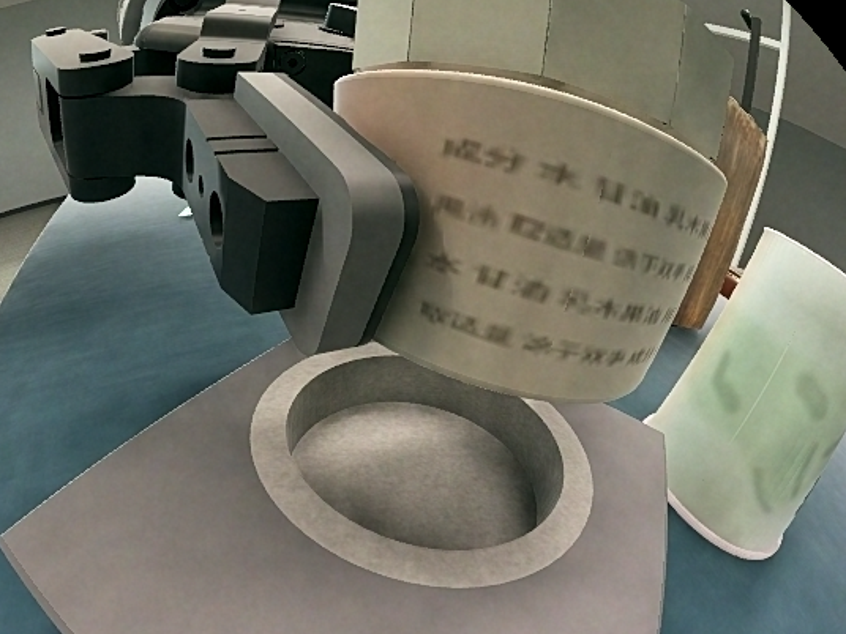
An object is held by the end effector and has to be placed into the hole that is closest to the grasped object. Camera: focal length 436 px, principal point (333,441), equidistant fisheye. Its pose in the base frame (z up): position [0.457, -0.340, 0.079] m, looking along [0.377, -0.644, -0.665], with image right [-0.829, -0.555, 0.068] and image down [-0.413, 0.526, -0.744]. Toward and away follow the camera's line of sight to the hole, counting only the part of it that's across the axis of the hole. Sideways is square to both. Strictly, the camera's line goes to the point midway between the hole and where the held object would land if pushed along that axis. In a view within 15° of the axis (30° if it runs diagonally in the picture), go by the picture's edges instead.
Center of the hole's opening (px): (431,429)
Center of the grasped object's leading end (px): (492,311)
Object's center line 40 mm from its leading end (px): (544,47)
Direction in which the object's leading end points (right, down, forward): [-0.07, 0.75, 0.66]
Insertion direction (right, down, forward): [-0.07, 0.74, 0.67]
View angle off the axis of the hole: 52°
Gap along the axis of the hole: 26.1 mm
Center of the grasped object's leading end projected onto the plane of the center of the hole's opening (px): (453,441)

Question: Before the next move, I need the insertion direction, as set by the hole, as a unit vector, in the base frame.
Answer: [0.00, 0.00, -1.00]

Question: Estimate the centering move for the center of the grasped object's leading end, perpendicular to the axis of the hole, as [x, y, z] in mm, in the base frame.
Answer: [4.8, -0.2, 0.0]

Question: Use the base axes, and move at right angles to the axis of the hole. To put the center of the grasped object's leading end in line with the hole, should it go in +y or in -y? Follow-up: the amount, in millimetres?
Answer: -y, 0.2 mm

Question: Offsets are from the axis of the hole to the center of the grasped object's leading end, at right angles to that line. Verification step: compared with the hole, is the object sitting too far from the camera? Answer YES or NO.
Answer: NO

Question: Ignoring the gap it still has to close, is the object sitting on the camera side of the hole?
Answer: Yes

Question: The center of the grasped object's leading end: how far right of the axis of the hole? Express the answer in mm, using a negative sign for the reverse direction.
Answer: +4.6

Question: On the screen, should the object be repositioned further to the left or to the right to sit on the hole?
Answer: It should be repositioned further to the left.

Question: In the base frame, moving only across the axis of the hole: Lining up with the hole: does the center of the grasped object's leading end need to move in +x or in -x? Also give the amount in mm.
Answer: +x, 4.8 mm
